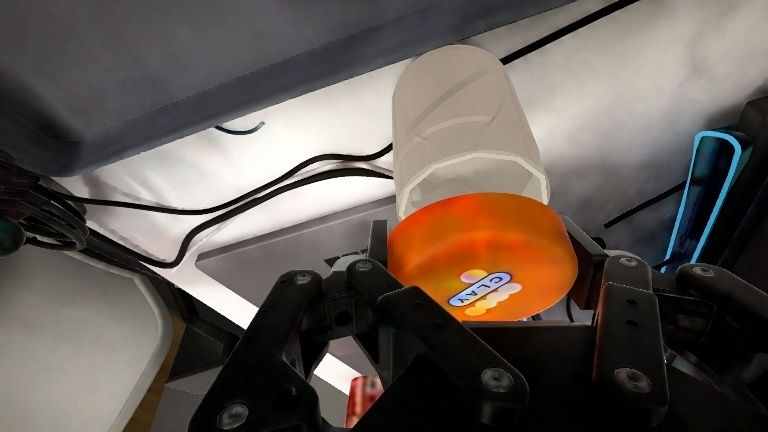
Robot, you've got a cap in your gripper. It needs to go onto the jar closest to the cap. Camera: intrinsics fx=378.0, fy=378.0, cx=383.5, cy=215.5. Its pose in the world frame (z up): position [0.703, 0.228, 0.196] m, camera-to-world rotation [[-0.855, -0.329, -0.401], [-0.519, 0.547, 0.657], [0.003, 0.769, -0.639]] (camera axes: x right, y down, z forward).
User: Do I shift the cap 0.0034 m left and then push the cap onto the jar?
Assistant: Not yet. That move goes the wrong way. Move the cap 0.0034 m right. Then push it straight on.
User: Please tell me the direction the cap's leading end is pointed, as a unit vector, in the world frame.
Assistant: [0.01, -0.01, -1.00]
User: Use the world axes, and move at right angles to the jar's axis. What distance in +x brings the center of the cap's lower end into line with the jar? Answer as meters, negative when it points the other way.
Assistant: -0.0021
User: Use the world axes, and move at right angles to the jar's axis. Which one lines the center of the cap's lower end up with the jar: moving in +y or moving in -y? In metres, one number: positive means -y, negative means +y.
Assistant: 0.0026
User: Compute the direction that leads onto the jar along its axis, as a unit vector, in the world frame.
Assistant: [0.00, 0.00, -1.00]
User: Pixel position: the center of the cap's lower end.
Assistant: (471, 250)
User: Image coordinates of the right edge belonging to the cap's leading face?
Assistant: (565, 235)
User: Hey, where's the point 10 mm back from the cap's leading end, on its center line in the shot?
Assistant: (475, 272)
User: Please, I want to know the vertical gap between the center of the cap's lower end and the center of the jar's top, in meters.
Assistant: 0.0221
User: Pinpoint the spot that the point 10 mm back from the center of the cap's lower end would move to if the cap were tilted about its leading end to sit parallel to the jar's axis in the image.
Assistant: (475, 272)
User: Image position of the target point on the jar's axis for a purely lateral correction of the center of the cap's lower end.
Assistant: (479, 249)
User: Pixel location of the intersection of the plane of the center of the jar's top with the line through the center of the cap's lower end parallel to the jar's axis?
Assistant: (464, 209)
